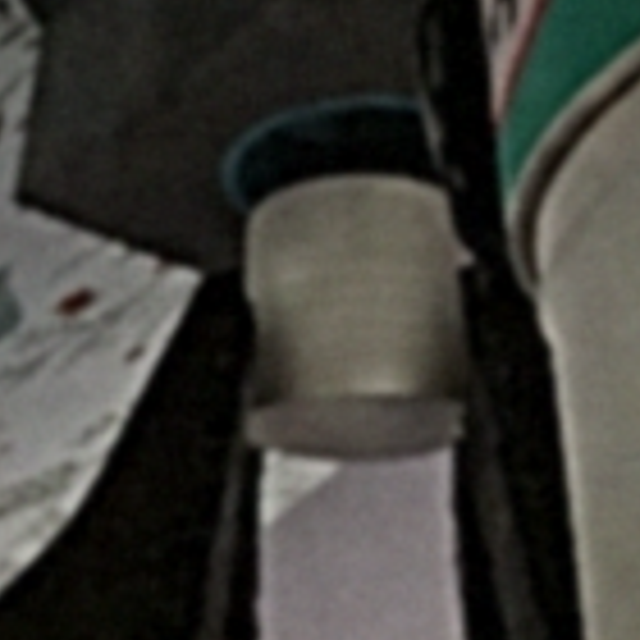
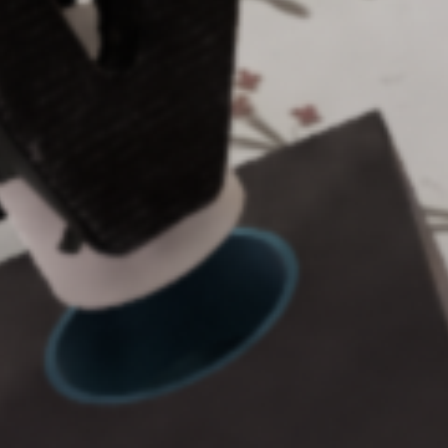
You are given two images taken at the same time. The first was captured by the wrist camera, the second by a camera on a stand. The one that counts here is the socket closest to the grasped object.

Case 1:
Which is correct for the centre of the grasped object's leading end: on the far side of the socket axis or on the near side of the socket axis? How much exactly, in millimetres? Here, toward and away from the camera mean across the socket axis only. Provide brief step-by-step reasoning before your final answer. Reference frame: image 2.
Image 2: leading end at (148, 240), socket at (168, 312)
Image 1: leading end at (358, 228), socket at (356, 175)
Let g be the gap along the axis, d the offset away from image 2's camera, and s the offset to the right in image 2
s ≈ 1.4 mm
In image 2 it looks 6.8 mm out along the axis: 0.87 g + 0.5 d = 6.8
In image 1 it looks -0.3 mm across the axis (right is positive): -0.84 d + 0.54 s = -0.3
Solving: g = 7.1 mm, d = 1.3 mm
Answer: far side, 1.3 mm
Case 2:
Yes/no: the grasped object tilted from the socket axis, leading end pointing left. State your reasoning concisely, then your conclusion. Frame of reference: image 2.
Leading end at (148, 240)
10 mm back along its center line: (97, 153)
If it were straight, that would be at (103, 152)
The difference has a component of 5.6 px left
At about 11.13 px/mm, that's 5.6 / 11.13 = 0.5 mm
Its rear end leans asin(0.5 / 10) = 3° that way, so its leading end points right
Answer: no
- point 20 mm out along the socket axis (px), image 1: (374, 358)
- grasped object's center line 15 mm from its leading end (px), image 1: (361, 375)
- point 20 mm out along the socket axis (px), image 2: (79, 139)
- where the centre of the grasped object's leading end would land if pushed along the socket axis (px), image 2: (178, 299)
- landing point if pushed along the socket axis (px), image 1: (352, 165)
